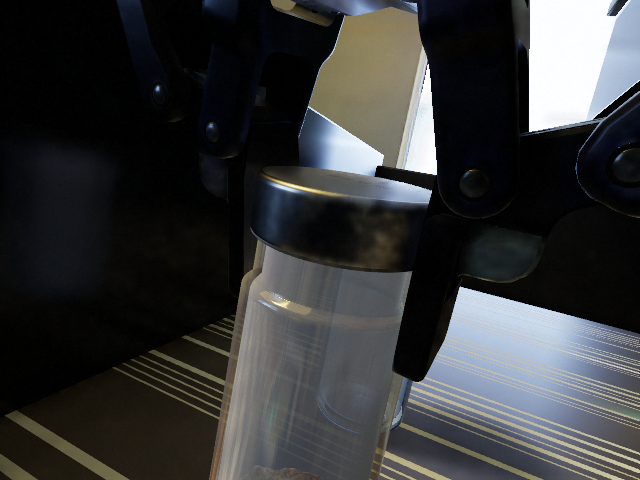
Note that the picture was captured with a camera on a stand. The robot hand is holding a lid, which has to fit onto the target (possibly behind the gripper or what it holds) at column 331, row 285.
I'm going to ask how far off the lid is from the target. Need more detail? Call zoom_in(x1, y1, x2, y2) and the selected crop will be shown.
zoom_in(180, 110, 510, 440)
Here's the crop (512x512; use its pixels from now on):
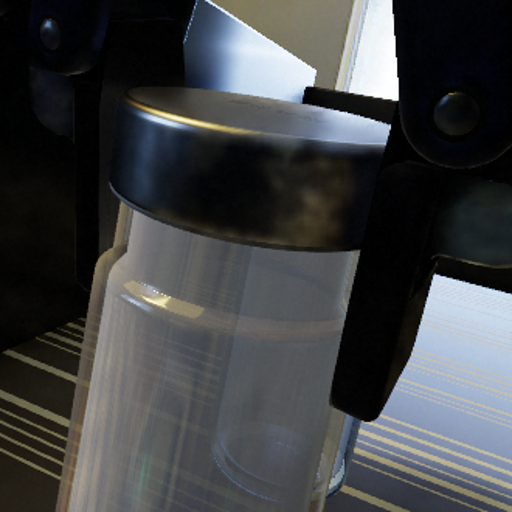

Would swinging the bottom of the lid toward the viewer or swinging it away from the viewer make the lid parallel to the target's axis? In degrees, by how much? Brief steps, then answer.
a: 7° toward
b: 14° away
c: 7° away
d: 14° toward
If it were straight, the lid would be seen about 82° from end-on
It's seen about 75° from end-on
Its rear end leans 82 - 75 = 7° toward the viewer, so its bottom points away from the viewer
Answer: a

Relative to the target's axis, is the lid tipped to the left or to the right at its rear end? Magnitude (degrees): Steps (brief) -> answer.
Bottom at x=252, y=197
10 mm back along its center line: x=263, y=134
If it were straight, that would be at x=265, y=134
The difference has a component of 1.8 px to the left
At about 6.57 px/mm, that's 1.8 / 6.57 = 0.3 mm
Its rear end leans asin(0.3 / 10) = 2° that way, so its bottom points to the right
Answer: Left, 2°

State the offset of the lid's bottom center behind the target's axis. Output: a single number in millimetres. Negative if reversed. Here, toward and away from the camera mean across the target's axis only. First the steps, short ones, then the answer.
Bottom at x=252, y=197, target at x=234, y=271
Gap along the axis ≈ 12.2 mm
Pushed straight on, it lands at x=237, y=272
Its miss has a component of 0.3 px toward the viewer
Scale that way ≈ 1.65 px/mm
Offset = 0.3 / 1.65 = 0.2 mm
Answer: -0.2

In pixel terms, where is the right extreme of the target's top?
x=366, y=298

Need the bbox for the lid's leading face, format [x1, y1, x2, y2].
[108, 161, 397, 253]

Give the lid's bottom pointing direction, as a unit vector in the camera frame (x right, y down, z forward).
[-0.15, 0.95, 0.28]

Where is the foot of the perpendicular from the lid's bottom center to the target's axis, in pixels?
x=249, y=197
